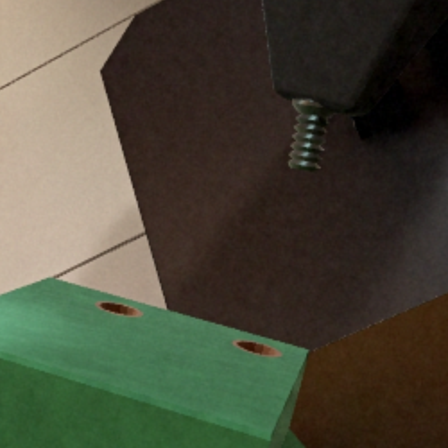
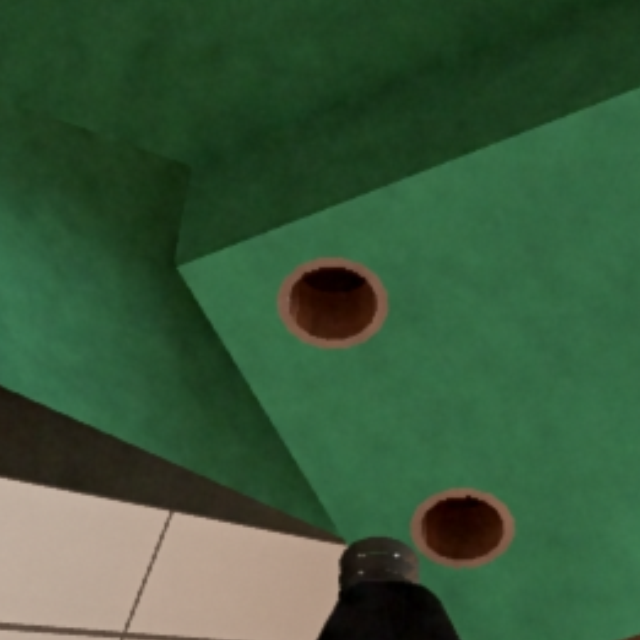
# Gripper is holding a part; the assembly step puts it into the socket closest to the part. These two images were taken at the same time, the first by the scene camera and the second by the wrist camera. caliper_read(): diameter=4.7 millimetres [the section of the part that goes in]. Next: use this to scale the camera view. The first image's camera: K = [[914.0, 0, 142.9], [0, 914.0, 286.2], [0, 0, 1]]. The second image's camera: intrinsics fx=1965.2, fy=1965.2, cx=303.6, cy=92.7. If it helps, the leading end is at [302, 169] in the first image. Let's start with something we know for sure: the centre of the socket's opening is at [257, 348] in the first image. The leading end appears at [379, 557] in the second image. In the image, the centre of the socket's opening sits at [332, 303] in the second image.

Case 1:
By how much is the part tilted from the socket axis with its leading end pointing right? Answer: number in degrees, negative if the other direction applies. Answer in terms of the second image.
0
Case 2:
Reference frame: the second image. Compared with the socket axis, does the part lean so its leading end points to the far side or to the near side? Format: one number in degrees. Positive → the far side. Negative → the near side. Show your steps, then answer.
If it were straight, the part would be seen about 42° from end-on
It's seen about 46° from end-on
Its back end leans 46 - 42 = 4° to the far side, so its leading end points to the near side
=> -4
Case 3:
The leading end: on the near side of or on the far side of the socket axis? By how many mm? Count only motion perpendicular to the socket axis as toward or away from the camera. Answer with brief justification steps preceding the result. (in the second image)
The second image: leading end at [379, 557], socket at [332, 303]
The first image: leading end at [302, 169], socket at [257, 348]
Let g be the gap along the axis, d the offset away from the second image's camera, and s the offset to the right in the second image
s ≈ 3.6 mm
In the second image it looks 14.7 mm out along the axis: 0.58 g + 0.82 d - 0.02 s = 14.7
In the first image it looks 26.9 mm out along the axis: 0.97 g + 0.12 d - 0.2 s = 26.9
Solving: g = 28.8 mm, d = -2.3 mm
=> 2.3 mm to the near side
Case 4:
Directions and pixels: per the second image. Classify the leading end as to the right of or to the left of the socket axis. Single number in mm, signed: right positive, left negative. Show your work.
Leading end at [379, 557], socket at [332, 303]
Gap along the axis ≈ 28.6 mm
Pushed straight in, it lands at [383, 280]
Its miss has a component of 49.6 px right
Scale that way ≈ 13.92 px/mm
Offset = 49.6 / 13.92 = 3.6 mm
=> 3.6
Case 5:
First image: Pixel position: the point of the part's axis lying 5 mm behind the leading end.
[309, 135]
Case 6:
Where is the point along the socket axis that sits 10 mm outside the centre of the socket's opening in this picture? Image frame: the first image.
[272, 287]
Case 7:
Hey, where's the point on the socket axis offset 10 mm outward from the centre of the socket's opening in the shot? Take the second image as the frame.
[328, 389]
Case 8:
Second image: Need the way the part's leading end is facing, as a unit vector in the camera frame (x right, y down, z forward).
[0.04, -0.54, 0.84]
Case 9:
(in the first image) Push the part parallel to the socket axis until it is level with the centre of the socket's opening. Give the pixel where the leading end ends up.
[255, 354]
